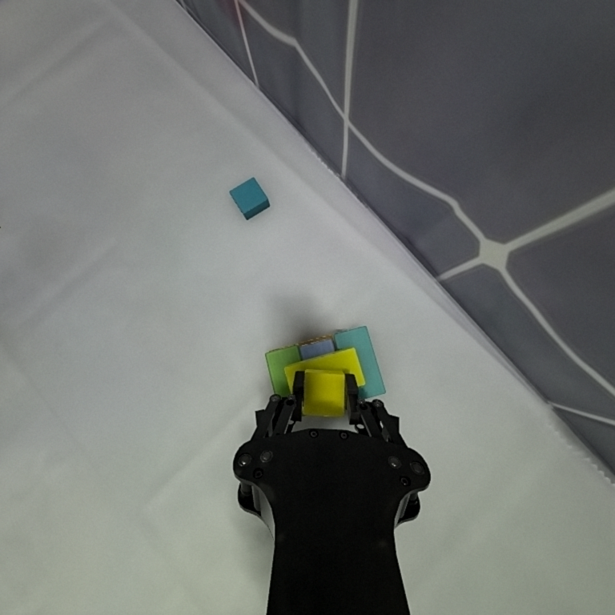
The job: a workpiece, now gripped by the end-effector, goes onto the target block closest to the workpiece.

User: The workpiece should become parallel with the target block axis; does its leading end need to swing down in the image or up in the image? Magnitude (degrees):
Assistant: Down, 2°
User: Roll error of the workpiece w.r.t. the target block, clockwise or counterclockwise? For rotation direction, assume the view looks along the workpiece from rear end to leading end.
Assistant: Clockwise
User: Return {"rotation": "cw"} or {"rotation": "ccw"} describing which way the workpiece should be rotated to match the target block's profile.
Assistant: {"rotation": "ccw"}
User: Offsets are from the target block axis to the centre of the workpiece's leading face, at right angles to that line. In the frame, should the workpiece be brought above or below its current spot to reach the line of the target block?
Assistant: Above
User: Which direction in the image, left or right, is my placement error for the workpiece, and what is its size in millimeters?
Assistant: Left, 1 mm
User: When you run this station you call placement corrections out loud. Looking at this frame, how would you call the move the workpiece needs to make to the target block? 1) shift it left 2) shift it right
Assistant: 2
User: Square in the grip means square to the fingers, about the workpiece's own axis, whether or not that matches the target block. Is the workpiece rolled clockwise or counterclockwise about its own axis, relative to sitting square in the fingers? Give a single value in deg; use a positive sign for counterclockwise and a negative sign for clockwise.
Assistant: -1
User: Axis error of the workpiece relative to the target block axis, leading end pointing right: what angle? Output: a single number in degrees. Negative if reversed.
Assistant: 0
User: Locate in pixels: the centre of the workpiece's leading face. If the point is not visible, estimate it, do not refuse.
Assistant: (323, 389)
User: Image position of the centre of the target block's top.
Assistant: (324, 376)
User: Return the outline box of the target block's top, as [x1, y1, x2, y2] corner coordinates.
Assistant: [283, 347, 366, 405]
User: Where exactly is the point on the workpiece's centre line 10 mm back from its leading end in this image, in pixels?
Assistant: (323, 393)
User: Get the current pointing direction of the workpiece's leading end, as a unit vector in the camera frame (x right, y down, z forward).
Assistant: [0.02, 0.09, 1.00]
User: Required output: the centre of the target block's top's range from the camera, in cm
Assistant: 19.9 cm
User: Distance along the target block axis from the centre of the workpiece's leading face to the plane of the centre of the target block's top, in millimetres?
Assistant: Hard to tell when looking along the axis: roughly 0 to 19 mm. A side view would settle it.
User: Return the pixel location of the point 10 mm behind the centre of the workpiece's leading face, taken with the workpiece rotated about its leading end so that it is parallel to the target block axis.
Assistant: (323, 392)
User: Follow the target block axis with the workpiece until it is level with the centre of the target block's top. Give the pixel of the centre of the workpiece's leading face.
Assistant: (323, 388)
